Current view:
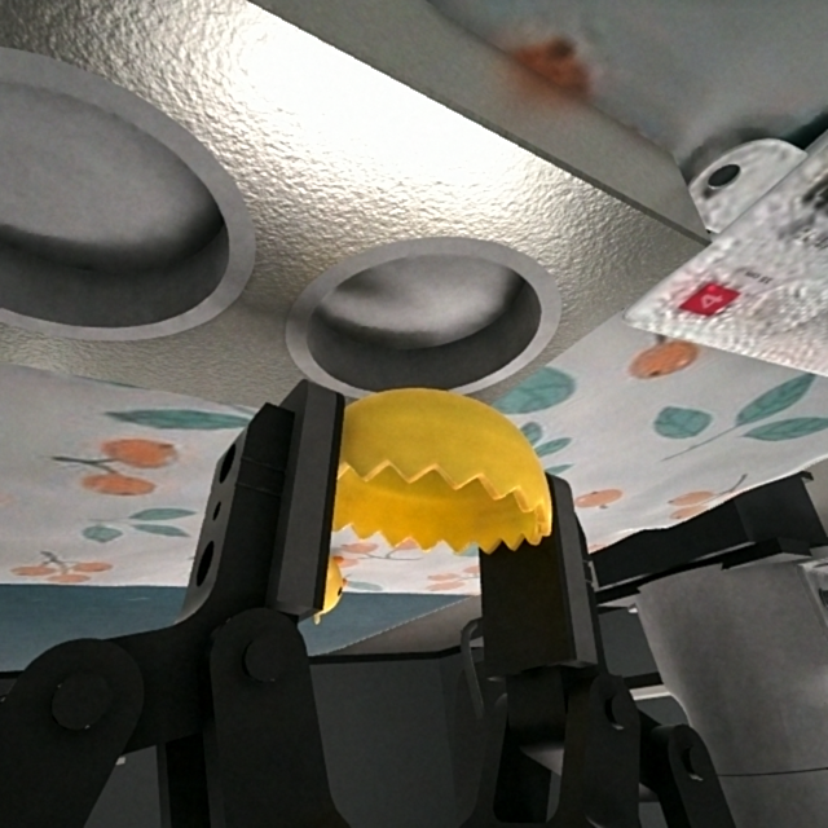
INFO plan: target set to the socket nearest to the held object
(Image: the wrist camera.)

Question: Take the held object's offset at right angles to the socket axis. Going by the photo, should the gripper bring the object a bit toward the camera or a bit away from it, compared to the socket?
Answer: A bit toward the camera, 5 mm.
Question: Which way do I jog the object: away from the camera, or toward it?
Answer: toward
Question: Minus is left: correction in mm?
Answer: 1 mm
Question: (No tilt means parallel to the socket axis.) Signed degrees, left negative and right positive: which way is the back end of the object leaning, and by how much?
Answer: -13°
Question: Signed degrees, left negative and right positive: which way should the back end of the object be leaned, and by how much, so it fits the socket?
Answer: +13°
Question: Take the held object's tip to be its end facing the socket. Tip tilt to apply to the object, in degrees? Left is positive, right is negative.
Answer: +13°
